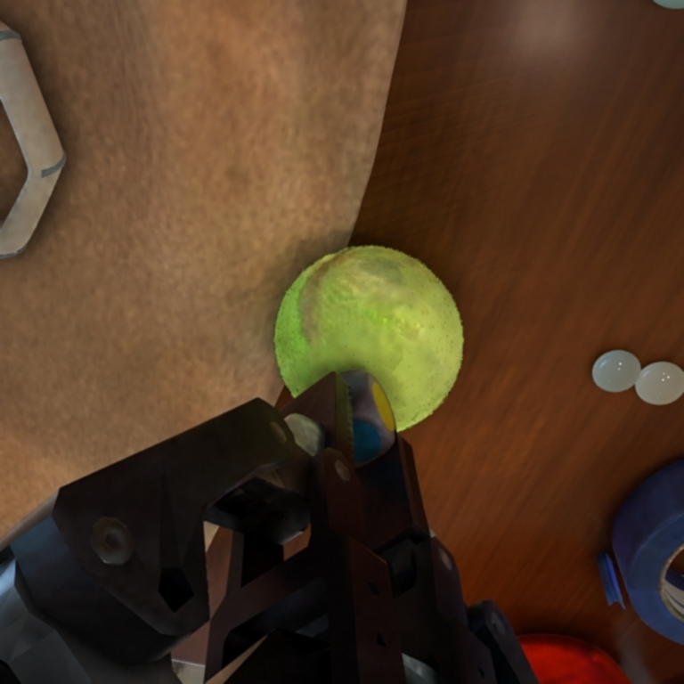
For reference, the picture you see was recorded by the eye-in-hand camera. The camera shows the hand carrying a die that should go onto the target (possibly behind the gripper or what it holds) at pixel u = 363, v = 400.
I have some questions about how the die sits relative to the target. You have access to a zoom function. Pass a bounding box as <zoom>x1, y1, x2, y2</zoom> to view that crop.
<zoom>290, 320, 420, 450</zoom>
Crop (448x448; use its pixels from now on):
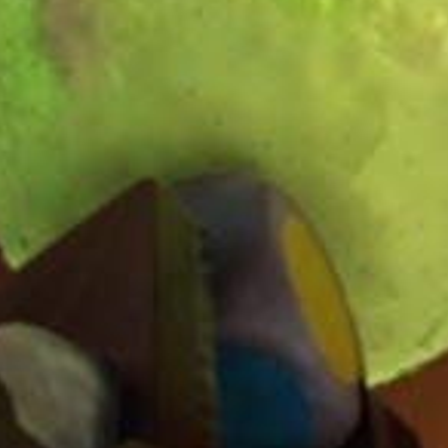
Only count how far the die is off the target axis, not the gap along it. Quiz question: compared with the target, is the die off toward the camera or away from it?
Toward it
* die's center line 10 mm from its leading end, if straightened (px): (213, 340)
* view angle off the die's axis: 38.1°
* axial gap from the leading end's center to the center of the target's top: 1.1 mm
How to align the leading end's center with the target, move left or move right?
right
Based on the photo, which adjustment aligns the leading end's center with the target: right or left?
right
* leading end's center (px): (219, 264)
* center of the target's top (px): (252, 279)
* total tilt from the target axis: 1.1°
